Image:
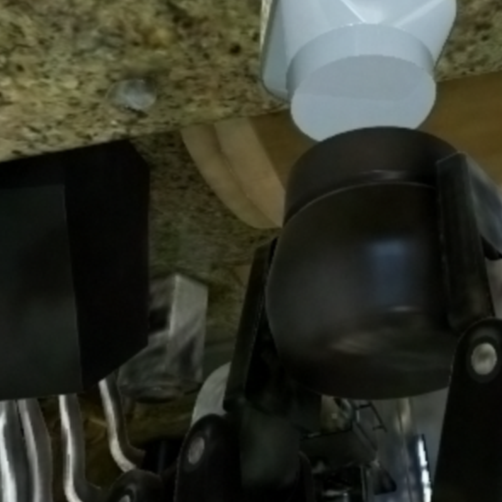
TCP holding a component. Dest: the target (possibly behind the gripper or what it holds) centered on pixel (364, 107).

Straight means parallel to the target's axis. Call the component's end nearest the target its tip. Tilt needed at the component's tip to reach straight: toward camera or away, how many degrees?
Toward, 4°
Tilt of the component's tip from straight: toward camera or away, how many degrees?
Away, 4°
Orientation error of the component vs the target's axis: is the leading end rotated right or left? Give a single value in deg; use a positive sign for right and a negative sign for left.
+3
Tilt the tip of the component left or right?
Left
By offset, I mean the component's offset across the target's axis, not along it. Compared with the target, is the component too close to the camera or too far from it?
Too far
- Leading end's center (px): [378, 184]
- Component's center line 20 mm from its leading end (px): [384, 257]
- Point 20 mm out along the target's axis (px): [373, 168]
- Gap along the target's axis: 22.2 mm
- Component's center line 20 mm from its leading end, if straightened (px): [390, 259]
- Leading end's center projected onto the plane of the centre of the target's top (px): [368, 116]
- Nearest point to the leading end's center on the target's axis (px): [374, 175]
